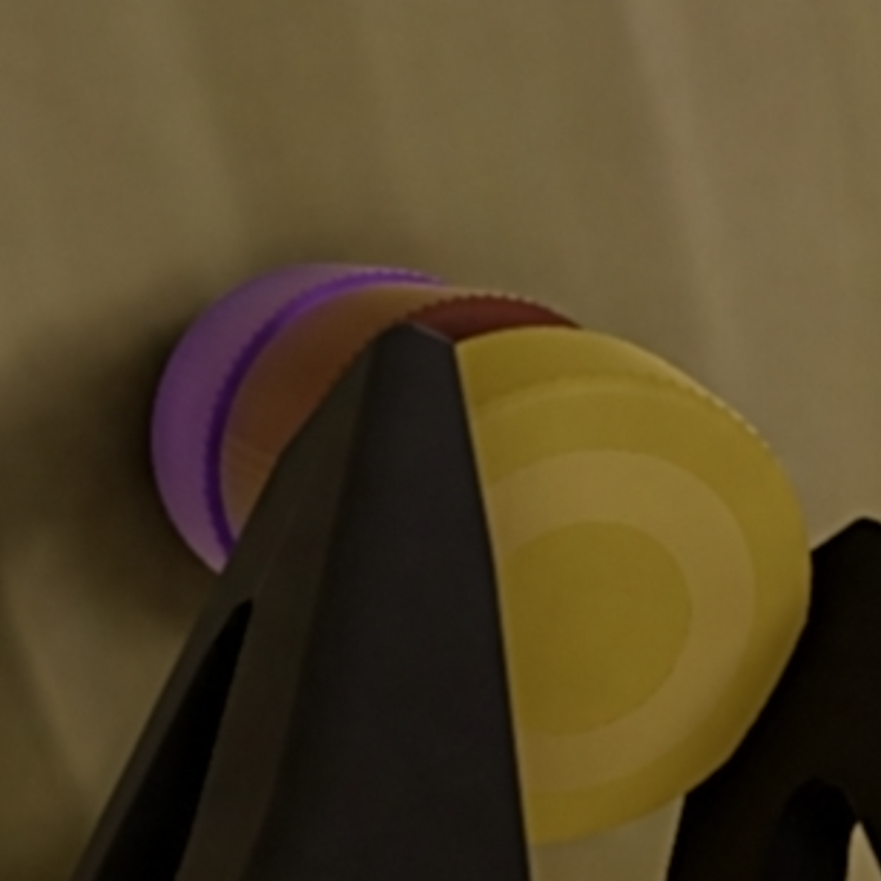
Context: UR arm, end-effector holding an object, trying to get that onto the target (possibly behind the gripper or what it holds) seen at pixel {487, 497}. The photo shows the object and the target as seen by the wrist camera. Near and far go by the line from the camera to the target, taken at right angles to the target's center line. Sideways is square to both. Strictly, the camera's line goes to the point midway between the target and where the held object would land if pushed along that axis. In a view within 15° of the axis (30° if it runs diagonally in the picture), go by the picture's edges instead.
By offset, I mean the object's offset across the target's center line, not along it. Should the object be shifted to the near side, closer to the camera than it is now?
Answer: No
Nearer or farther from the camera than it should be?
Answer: nearer
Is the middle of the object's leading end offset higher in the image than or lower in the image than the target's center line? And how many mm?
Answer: 2.8 mm lower
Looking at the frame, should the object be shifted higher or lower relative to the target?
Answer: Higher
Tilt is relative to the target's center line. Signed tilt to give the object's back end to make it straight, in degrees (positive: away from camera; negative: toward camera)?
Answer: +8°
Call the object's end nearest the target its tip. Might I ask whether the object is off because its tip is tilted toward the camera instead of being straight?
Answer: No
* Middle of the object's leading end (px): [527, 558]
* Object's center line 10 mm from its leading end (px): [579, 628]
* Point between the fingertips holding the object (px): [609, 486]
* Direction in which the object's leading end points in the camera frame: [-0.24, -0.24, 0.94]
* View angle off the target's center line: 31°
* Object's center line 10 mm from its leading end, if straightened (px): [617, 597]
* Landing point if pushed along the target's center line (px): [428, 516]
